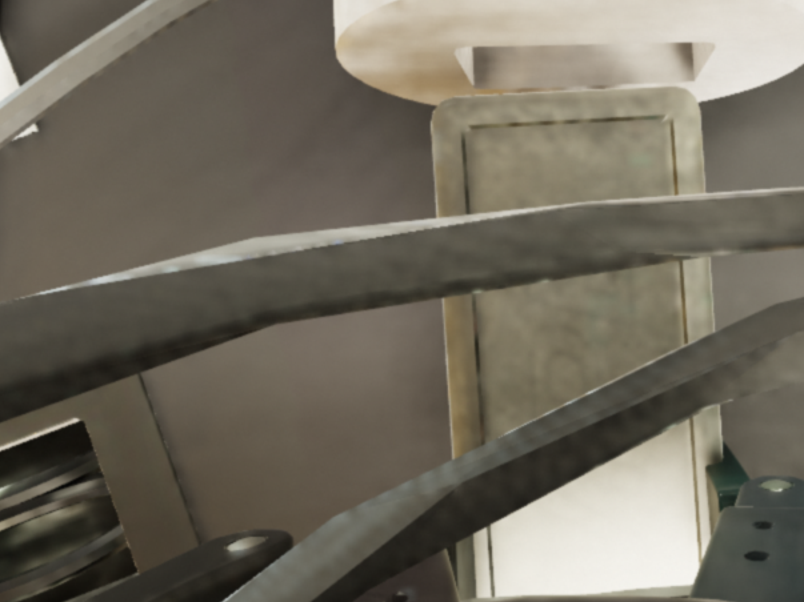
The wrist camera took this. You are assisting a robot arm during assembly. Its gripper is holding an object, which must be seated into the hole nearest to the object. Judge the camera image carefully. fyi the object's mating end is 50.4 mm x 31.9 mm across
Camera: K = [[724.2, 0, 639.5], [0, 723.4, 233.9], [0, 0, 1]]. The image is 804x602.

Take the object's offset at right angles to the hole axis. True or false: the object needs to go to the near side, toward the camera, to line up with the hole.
False
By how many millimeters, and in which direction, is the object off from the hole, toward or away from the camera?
5.1 mm toward the camera
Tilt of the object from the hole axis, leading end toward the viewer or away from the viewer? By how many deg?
Toward, 2°
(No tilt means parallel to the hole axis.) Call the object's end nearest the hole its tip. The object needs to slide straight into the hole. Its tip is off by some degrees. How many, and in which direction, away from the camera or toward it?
2 degrees, toward the camera.
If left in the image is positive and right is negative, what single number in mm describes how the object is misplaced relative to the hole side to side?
+4.4 mm
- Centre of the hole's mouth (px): x=586, y=67
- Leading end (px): x=567, y=103
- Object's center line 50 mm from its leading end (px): x=585, y=348
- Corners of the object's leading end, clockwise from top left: x=434, y=93, x=693, y=79, x=672, y=110, x=461, y=122
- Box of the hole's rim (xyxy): [450, 39, 720, 90]
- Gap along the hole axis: 8.7 mm
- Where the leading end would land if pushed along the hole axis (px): x=565, y=60
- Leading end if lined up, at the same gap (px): x=588, y=107
